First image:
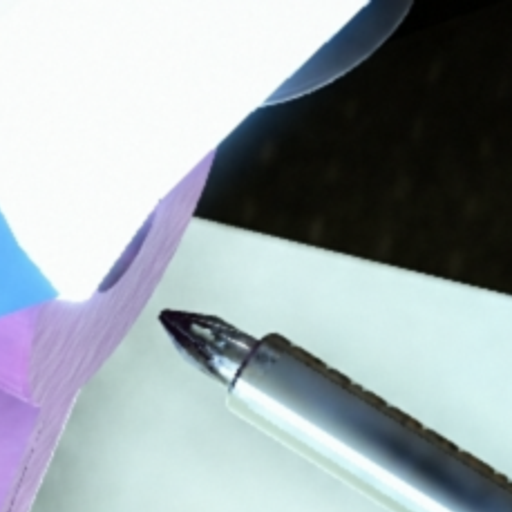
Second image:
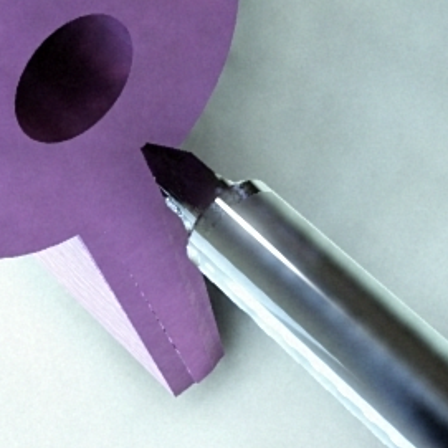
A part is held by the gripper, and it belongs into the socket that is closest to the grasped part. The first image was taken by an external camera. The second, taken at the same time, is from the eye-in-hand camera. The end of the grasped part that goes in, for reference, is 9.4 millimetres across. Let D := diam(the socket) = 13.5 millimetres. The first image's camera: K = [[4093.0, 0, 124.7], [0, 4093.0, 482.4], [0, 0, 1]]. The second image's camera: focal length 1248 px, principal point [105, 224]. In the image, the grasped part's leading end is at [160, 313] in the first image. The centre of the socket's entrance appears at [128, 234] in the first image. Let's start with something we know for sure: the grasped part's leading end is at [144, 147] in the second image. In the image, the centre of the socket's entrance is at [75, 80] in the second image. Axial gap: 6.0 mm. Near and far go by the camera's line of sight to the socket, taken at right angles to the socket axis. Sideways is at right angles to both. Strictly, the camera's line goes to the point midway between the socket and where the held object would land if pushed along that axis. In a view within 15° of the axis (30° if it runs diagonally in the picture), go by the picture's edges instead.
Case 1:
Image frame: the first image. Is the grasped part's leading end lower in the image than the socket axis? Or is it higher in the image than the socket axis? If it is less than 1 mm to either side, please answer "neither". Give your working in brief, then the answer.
Leading end at [160, 313], socket at [128, 234]
Gap along the axis ≈ 6.0 mm
Pushed straight in, it lands at [111, 287]
Its miss has a component of 55.8 px toward the bottom of the picture
Scale that way ≈ 9.64 px/mm
Offset = 55.8 / 9.64 = 5.8 mm
Answer: Lower

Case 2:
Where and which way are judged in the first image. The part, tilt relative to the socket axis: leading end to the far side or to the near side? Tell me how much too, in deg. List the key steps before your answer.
If it were straight, the part would be seen about 75° from end-on
It's seen about 77° from end-on
Its back end leans 77 - 75 = 2° to the far side, so its leading end points to the near side
Answer: Near side, 2°

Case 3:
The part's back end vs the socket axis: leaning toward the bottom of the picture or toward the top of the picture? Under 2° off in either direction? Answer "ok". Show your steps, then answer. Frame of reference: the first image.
Leading end at [160, 313]
30 mm back along its center line: [402, 465]
If it were straight, that would be at [413, 443]
The difference has a component of 24.2 px toward the bottom of the picture
At about 9.79 px/mm, that's 24.2 / 9.79 = 2.5 mm
Its back end leans asin(2.5 / 30) = 5° that way, so its leading end points toward the top of the picture
Answer: Down

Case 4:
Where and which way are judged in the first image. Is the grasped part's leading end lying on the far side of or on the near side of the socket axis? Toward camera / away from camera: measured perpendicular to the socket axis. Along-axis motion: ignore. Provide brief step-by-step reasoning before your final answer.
The first image: leading end at [160, 313], socket at [128, 234]
The second image: leading end at [144, 147], socket at [75, 80]
Let g be the gap along the axis, d the offset away from the first image's camera, and s the offset downward in the first image
s ≈ 5.8 mm
In the first image it looks 6.7 mm out along the axis: 0.96 g + 0.27 d = 6.7
In the second image it looks 0.8 mm across the axis (down is positive): -0.79 d + 0.62 s = 0.8
Solving: g = 6.0 mm, d = 3.5 mm
Answer: Far side
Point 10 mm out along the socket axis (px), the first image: [212, 276]
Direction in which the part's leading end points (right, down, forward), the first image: [-0.82, -0.53, 0.22]
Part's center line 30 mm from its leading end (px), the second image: [379, 359]
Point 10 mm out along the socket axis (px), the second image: [143, 136]
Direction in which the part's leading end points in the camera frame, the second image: [-0.62, -0.60, 0.50]
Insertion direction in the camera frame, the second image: [-0.61, -0.56, 0.57]
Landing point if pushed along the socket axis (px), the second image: [105, 115]

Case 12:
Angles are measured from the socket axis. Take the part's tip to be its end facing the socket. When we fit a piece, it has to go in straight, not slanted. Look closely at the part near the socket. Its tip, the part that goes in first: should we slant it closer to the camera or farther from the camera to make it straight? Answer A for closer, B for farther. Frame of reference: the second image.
B

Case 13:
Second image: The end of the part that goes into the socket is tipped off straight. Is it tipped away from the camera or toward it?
toward
